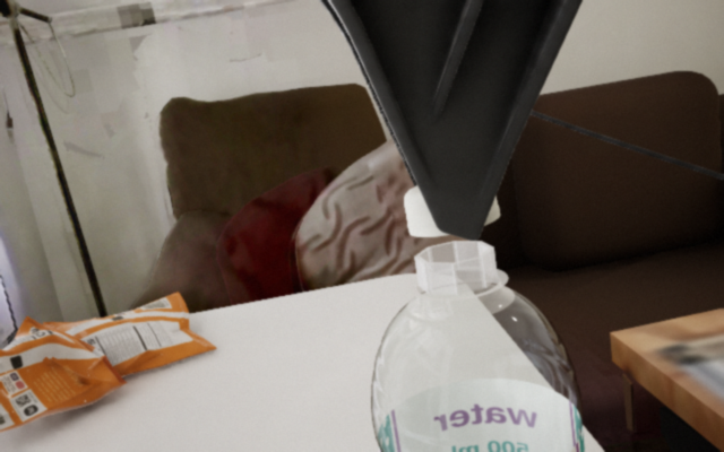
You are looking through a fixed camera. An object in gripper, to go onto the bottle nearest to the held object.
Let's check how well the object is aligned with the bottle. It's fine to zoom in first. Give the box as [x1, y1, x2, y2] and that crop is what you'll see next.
[360, 130, 530, 300]
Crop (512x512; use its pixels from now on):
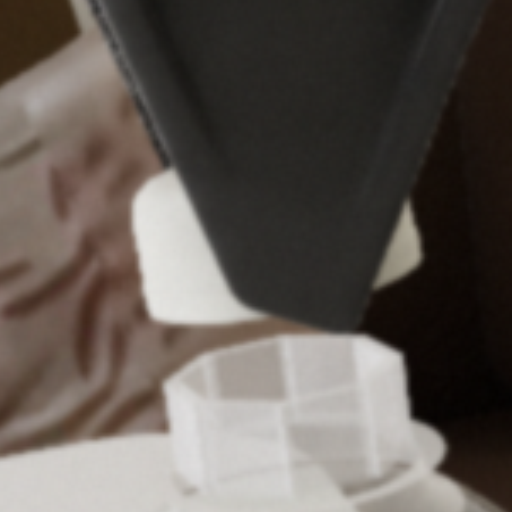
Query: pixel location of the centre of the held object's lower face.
(283, 282)
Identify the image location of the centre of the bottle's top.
(281, 368)
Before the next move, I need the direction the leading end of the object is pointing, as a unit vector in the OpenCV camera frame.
[0.22, 0.96, 0.19]
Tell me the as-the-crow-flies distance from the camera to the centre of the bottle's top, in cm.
21.8 cm
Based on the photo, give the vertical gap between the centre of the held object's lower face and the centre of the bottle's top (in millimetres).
5.2 mm
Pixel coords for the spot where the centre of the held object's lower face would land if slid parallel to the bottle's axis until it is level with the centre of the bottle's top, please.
(290, 330)
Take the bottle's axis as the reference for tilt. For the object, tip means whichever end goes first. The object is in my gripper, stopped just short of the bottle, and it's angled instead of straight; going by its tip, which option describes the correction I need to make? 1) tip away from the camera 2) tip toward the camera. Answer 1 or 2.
1
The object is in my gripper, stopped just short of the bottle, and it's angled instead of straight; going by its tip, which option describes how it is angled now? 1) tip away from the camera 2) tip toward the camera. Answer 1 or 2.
2
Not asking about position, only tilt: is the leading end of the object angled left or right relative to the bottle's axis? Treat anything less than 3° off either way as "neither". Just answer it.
Right
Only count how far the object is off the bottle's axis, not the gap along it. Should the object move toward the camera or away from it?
toward
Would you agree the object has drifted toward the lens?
No
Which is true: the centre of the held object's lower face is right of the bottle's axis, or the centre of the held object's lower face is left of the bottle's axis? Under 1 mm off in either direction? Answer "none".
Right
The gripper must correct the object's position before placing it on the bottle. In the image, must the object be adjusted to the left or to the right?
To the left
